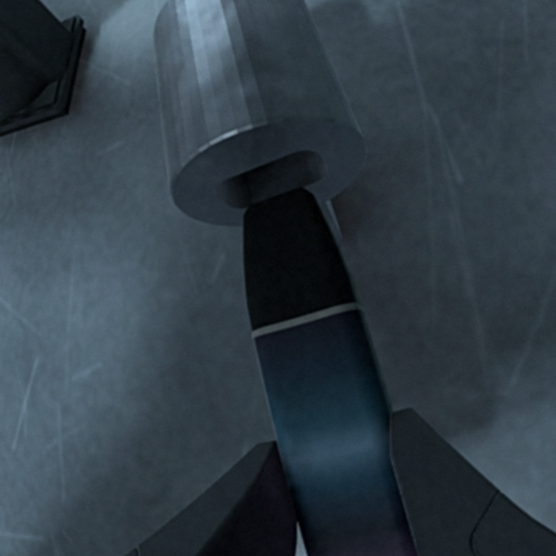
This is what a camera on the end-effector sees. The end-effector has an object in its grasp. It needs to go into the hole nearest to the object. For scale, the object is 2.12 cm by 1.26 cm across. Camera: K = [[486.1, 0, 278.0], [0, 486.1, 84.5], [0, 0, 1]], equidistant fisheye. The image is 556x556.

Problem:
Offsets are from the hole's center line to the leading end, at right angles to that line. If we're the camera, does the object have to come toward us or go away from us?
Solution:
away from us

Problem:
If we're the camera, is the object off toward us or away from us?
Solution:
toward us

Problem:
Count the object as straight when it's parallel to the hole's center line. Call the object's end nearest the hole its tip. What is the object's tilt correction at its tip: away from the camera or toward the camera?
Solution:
The tip needs 2° away from the camera.

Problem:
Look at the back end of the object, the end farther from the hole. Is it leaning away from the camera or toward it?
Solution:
Away
